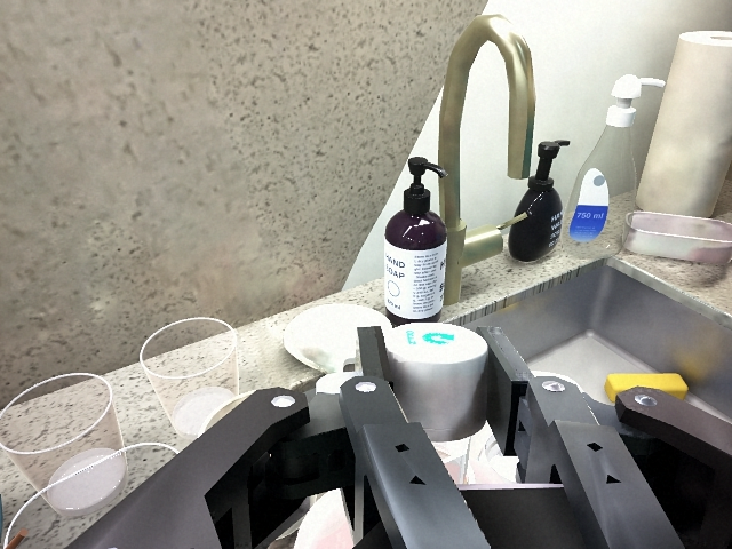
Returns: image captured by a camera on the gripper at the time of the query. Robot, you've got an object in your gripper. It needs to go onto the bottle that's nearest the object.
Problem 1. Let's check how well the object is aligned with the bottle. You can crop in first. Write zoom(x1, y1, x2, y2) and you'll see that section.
zoom(330, 310, 520, 500)
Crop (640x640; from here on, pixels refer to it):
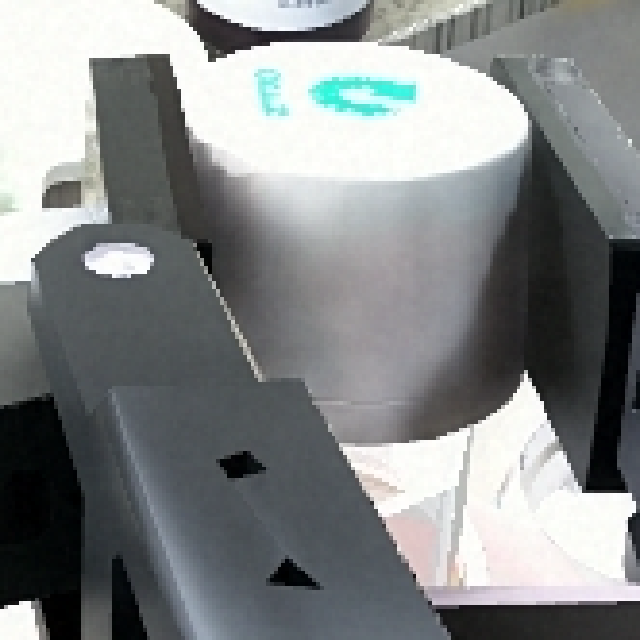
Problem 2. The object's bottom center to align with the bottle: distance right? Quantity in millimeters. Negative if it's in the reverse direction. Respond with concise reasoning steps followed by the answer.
Bottom at [337, 344], bottle at [329, 405]
Gap along the axis ≈ 8.5 mm
Pushed straight on, it lands at [333, 410]
Its miss has a component of 4.2 px right
Scale that way ≈ 11.08 px/mm
Offset = 4.2 / 11.08 = 0.4 mm
Final answer: -0.4
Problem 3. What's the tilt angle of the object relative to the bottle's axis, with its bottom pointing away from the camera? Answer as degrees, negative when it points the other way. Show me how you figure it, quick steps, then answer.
Bottom at [337, 344]
20 mm back along its center line: [351, 135]
If it were straight, that would be at [347, 174]
The difference has a component of 46.6 px farther from the camera
At about 7.89 px/mm, that's 46.6 / 7.89 = 5.9 mm
Its rear end leans asin(5.9 / 20) = 17° that way, so its bottom points closer to the camera
Final answer: -17
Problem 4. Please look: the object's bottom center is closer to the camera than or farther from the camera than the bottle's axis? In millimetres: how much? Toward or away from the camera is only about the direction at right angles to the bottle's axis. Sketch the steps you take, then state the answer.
Bottom at [337, 344], bottle at [329, 405]
Gap along the axis ≈ 8.5 mm
Pushed straight on, it lands at [333, 410]
Its miss has a component of 4.6 px closer to the camera
Scale that way ≈ 8.54 px/mm
Offset = 4.6 / 8.54 = 0.5 mm
Final answer: 0.5 mm closer
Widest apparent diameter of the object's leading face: 374 px
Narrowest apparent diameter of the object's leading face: 187 px
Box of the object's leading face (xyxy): [152, 258, 524, 448]
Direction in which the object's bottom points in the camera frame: [-0.03, 0.96, 0.27]
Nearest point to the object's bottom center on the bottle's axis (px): [333, 339]
